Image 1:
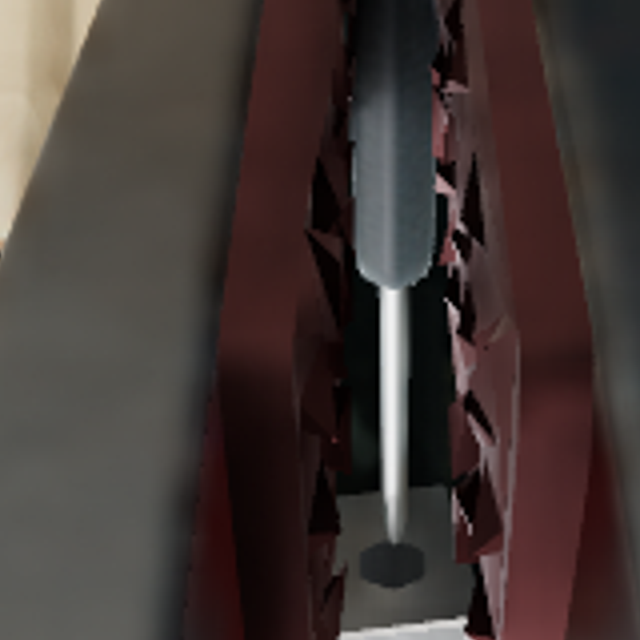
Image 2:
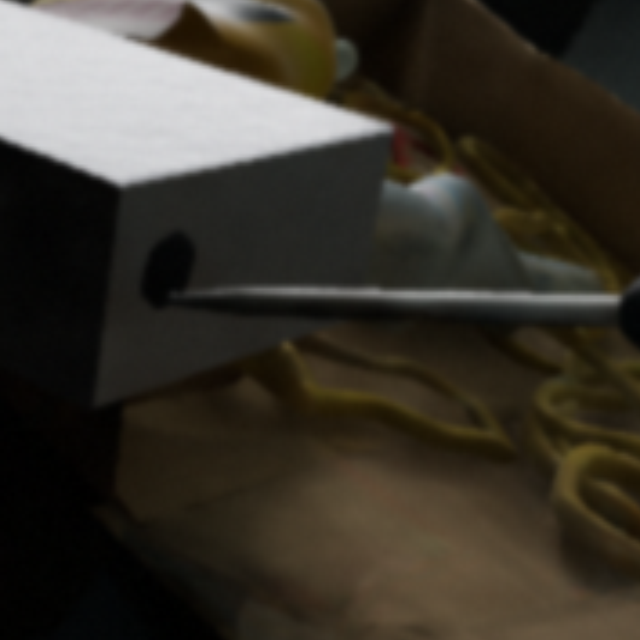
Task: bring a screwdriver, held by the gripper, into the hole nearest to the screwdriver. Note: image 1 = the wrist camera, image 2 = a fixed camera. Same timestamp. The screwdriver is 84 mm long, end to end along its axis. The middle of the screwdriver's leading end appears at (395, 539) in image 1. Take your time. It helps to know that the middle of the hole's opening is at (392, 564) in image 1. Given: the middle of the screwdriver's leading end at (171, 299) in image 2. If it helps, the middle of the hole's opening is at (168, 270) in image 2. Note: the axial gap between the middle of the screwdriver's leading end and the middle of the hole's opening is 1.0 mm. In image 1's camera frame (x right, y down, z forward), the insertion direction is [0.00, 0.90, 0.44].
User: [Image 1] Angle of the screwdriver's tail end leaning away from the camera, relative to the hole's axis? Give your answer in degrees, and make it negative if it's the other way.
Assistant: -17.6
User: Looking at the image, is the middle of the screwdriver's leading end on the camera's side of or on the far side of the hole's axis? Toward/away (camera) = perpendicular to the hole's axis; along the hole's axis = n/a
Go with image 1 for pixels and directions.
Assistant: far side
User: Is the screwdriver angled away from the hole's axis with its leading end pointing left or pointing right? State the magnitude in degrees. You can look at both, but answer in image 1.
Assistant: right, 0.3 deg
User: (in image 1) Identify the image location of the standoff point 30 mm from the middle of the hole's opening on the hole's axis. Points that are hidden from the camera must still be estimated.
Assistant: (391, 225)
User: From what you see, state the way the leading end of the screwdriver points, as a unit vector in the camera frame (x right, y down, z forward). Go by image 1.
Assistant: [0.01, 0.72, 0.69]
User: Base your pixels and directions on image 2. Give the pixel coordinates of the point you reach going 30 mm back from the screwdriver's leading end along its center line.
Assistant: (597, 312)
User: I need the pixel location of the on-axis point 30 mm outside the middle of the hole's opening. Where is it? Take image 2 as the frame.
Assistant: (565, 436)
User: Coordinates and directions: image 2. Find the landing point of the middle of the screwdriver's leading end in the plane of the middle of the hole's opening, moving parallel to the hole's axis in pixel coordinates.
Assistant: (160, 294)
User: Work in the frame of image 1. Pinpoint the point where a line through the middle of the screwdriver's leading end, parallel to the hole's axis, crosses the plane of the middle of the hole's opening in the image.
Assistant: (395, 549)
